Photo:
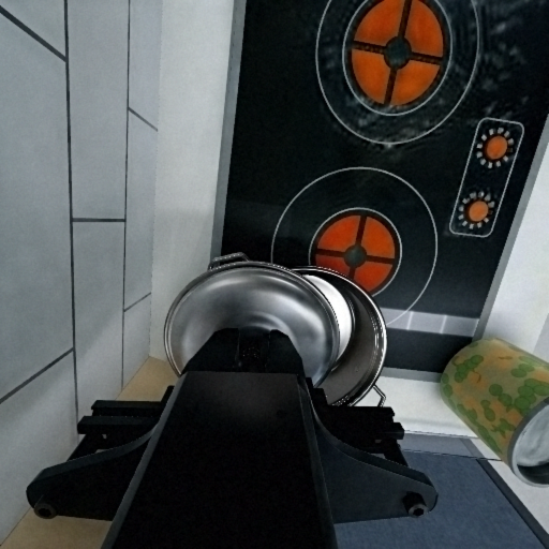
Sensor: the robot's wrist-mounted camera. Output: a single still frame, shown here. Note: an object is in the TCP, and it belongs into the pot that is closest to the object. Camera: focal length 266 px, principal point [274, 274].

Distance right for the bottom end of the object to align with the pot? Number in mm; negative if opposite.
26
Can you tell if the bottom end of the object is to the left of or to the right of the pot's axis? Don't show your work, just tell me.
Left
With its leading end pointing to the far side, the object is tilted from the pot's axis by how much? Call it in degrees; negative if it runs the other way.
-6
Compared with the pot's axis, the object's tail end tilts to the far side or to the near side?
Far side
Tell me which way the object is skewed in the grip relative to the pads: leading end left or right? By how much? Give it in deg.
Right, 1°
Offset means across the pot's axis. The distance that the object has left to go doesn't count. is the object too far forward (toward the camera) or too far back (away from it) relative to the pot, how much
too far forward, 13 mm
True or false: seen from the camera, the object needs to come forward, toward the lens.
False
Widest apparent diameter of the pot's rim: 164 px
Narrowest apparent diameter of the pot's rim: 148 px
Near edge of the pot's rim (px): [294, 271]
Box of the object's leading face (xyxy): [164, 260, 339, 410]
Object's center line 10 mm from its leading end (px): [251, 356]
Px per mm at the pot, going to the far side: 1.6
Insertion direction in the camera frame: [-0.04, -0.23, 0.97]
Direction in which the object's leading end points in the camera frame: [-0.02, -0.34, 0.94]
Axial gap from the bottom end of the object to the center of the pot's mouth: 9 mm
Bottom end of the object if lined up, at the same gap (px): [303, 360]
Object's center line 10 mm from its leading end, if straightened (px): [251, 354]
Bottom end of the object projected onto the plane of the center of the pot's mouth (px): [253, 336]
